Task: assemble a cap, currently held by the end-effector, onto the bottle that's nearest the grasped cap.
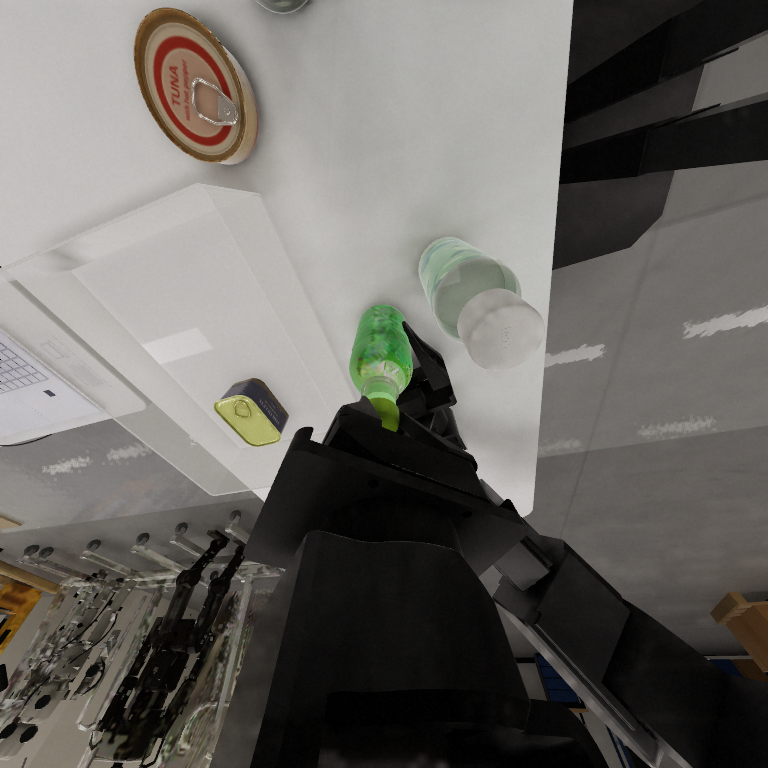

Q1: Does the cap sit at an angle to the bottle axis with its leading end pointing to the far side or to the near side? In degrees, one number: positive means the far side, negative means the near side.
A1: 0
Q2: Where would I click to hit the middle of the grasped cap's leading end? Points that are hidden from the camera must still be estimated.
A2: (379, 412)
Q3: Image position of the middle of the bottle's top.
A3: (379, 404)
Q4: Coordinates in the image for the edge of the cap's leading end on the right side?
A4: (399, 413)
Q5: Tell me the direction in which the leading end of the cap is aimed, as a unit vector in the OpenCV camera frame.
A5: [0.03, -0.59, 0.81]
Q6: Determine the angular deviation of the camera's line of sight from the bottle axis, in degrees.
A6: 41°
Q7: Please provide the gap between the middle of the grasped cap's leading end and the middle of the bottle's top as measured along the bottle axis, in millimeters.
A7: 7.2 mm
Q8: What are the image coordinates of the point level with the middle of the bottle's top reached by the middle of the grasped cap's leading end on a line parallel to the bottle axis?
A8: (379, 406)
